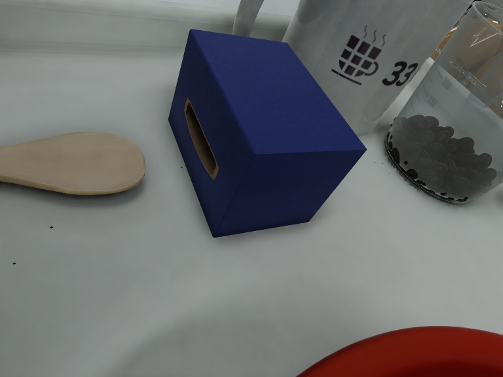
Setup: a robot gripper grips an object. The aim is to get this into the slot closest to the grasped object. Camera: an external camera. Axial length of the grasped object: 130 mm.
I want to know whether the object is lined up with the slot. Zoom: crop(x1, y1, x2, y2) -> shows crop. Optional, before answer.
crop(0, 0, 310, 310)
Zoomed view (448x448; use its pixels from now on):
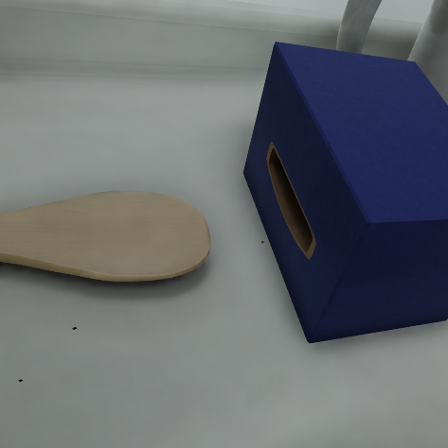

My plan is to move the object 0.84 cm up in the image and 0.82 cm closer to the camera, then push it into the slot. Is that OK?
No. Swing the object's rear end 2.1° down in the image and 4.8° closer to the camera, pivoting on its leading end. Then make that move, and push it straight in.

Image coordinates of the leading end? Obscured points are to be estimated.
[209, 234]

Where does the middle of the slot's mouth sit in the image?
[287, 201]

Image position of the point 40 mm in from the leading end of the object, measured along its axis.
[36, 236]

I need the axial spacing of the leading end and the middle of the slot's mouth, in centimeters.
1.97 cm

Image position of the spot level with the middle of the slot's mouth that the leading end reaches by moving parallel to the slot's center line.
[278, 231]

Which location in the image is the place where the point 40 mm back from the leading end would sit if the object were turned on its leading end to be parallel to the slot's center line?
[35, 243]

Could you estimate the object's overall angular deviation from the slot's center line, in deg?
5.3°
